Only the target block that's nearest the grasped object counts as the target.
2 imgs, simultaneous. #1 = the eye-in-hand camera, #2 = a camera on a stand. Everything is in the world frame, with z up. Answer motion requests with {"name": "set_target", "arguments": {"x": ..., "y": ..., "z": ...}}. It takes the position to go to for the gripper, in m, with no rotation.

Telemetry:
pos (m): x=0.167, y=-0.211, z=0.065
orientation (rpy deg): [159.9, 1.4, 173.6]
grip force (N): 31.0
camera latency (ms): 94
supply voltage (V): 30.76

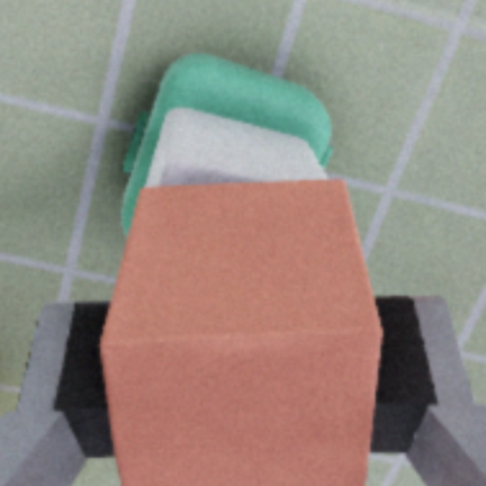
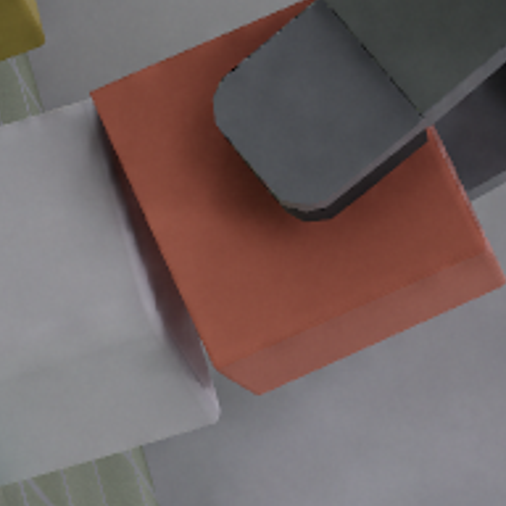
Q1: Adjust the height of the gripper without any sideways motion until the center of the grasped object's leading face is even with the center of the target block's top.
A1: {"name": "set_target", "arguments": {"x": 0.167, "y": -0.211, "z": 0.063}}

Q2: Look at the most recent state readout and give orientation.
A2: [159.9, 1.4, 173.6]
